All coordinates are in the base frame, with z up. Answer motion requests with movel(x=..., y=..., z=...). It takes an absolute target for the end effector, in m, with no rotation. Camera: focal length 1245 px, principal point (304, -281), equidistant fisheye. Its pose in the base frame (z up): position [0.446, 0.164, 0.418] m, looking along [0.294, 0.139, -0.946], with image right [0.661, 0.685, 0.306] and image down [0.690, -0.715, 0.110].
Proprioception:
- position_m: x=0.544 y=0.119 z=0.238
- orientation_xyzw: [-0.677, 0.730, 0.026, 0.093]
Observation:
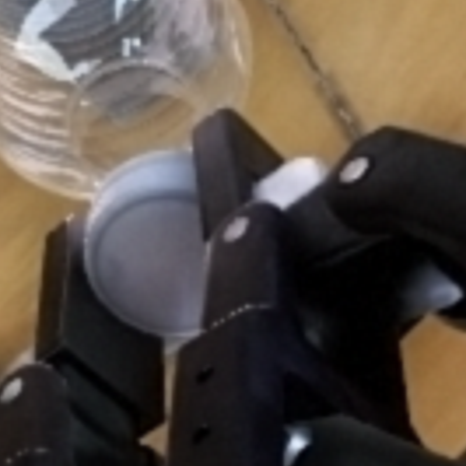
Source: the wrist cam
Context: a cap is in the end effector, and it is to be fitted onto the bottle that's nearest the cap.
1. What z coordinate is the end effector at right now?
0.238 m
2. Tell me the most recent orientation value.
[-0.677, 0.730, 0.026, 0.093]
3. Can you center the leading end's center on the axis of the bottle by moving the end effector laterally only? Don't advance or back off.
movel(x=0.543, y=0.121, z=0.238)
